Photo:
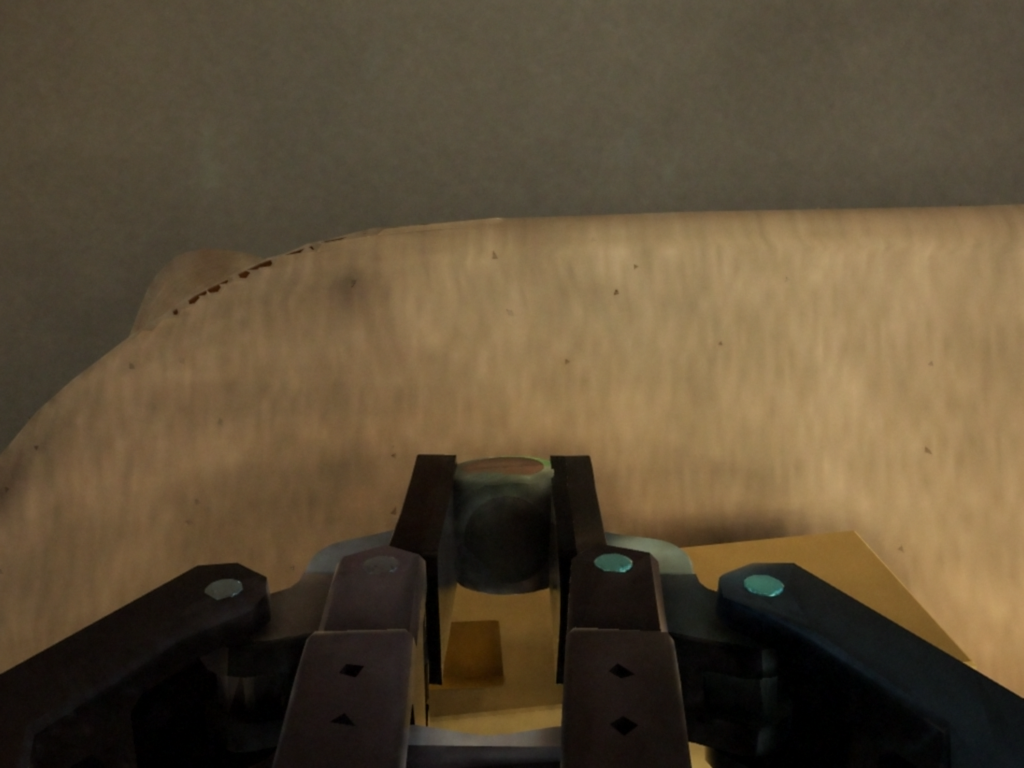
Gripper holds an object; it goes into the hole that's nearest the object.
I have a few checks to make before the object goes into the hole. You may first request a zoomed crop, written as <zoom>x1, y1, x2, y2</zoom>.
<zoom>180, 228, 720, 768</zoom>
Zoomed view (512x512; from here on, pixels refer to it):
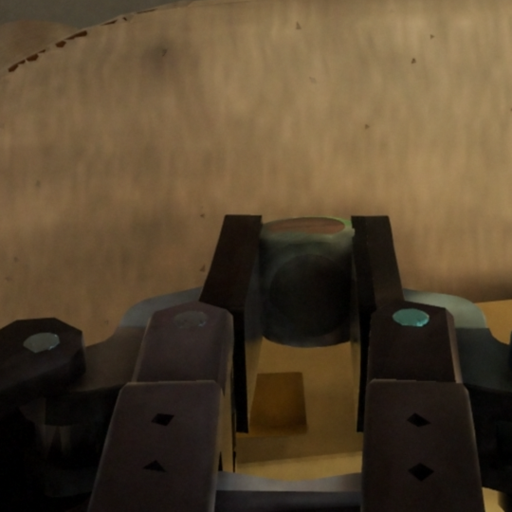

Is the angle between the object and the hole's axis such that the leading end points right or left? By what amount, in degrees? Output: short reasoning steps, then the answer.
Leading end at (312, 330)
10 mm back along its center line: (307, 276)
If it were straight, that would be at (307, 278)
The difference has a component of 0.4 px right
At about 5.74 px/mm, that's 0.4 / 5.74 = 0.1 mm
Its back end leans asin(0.1 / 10) = 1° that way, so its leading end points left
Answer: left, 1 degree

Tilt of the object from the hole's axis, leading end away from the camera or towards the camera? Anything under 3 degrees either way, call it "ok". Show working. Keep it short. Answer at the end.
If it were straight, the object would be seen about 65° from end-on
It's seen about 70° from end-on
Its back end leans 70 - 65 = 5° away from the camera, so its leading end points towards the camera
Answer: towards

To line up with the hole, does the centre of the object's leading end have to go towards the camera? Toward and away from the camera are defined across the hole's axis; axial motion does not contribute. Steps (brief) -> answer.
Leading end at (312, 330), hole at (244, 403)
Gap along the axis ≈ 14.3 mm
Pushed straight in, it lands at (319, 403)
Its miss has a component of 8.6 px towards the camera
Scale that way ≈ 2.73 px/mm
Offset = 8.6 / 2.73 = 3.2 mm
Answer: no

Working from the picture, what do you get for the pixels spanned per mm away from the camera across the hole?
2.7

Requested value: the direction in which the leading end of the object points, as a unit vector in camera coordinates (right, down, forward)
[0.09, 0.98, 0.18]

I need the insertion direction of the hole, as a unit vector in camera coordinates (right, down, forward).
[0.09, 0.96, 0.26]

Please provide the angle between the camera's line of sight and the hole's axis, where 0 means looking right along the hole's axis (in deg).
62 degrees

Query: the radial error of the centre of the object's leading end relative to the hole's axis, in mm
13.9 mm

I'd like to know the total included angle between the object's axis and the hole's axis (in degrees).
5 degrees
